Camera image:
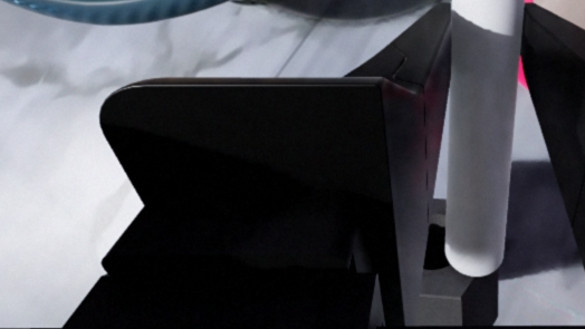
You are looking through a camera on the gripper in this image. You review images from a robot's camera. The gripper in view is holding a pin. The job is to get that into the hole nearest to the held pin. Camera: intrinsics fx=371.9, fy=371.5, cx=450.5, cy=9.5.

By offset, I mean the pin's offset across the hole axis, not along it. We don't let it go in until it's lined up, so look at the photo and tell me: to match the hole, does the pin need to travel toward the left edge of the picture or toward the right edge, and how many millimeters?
Toward the left edge, 14.0 mm

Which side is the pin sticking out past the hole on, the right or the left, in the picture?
right

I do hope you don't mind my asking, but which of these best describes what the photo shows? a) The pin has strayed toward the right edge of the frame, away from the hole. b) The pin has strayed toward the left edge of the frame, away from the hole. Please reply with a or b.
a

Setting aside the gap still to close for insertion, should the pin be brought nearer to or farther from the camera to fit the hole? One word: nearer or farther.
farther

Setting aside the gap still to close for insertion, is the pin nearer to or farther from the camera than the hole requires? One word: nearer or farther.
nearer

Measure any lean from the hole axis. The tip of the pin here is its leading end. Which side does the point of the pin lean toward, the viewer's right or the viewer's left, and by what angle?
The viewer's left, 3°
